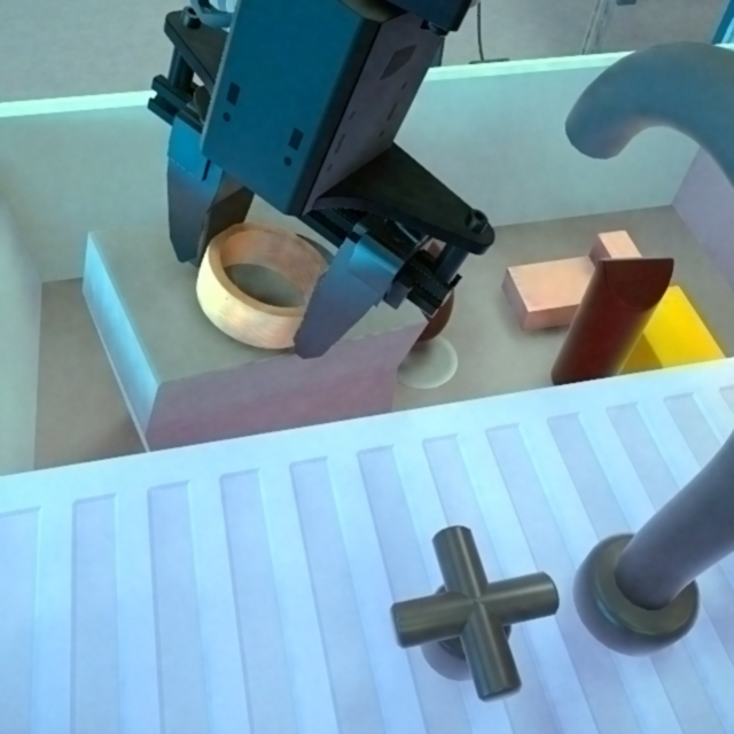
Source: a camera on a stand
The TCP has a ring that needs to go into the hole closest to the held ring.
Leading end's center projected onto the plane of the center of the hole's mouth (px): (257, 303)
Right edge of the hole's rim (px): (349, 299)
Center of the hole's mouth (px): (292, 275)

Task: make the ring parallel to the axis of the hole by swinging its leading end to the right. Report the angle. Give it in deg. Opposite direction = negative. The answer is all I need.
1

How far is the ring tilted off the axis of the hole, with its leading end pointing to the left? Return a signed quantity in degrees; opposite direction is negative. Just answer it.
1
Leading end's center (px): (259, 300)
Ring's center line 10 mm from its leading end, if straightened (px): (267, 279)
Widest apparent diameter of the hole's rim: 125 px
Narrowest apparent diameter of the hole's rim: 86 px
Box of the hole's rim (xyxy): [231, 230, 350, 324]
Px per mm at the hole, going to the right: 3.0

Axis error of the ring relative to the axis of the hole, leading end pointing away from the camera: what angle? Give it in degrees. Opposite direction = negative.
-4

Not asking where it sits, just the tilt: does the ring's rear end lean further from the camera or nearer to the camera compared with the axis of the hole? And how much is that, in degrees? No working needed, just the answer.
4° further
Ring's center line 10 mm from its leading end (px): (268, 278)
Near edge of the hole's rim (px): (275, 318)
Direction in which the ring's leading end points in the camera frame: [-0.39, 0.61, 0.69]
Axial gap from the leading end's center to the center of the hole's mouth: 2 mm

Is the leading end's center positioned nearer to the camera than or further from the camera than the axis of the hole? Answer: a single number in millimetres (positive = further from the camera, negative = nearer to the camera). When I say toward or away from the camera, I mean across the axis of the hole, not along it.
-18

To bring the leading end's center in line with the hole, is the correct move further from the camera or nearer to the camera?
Further
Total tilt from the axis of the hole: 4°
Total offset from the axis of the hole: 19 mm
